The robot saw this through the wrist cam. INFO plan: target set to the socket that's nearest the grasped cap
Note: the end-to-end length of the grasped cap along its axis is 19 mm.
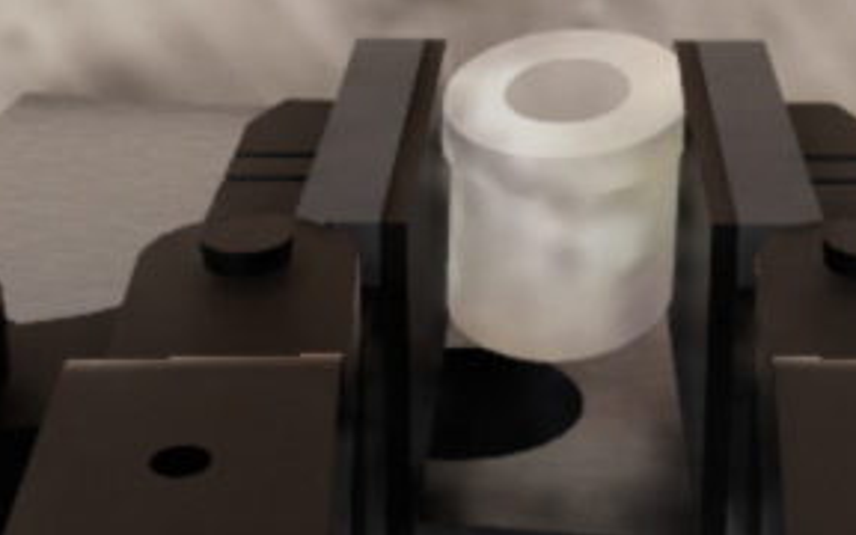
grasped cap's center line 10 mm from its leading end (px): (560, 191)
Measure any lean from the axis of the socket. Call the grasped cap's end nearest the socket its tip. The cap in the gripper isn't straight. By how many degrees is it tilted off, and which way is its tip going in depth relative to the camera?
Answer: 11°, tip away from the camera
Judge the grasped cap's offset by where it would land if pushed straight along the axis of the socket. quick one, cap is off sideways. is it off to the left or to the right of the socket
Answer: to the right
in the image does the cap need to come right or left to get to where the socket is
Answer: left
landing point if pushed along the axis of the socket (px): (552, 384)
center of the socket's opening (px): (457, 400)
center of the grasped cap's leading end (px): (554, 307)
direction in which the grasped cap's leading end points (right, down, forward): [-0.04, 0.89, 0.46]
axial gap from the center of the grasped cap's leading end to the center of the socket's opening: 6.2 mm
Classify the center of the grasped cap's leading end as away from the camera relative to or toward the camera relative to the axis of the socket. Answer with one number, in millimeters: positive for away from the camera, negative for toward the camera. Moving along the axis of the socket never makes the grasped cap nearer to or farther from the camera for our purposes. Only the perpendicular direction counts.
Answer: +2.9
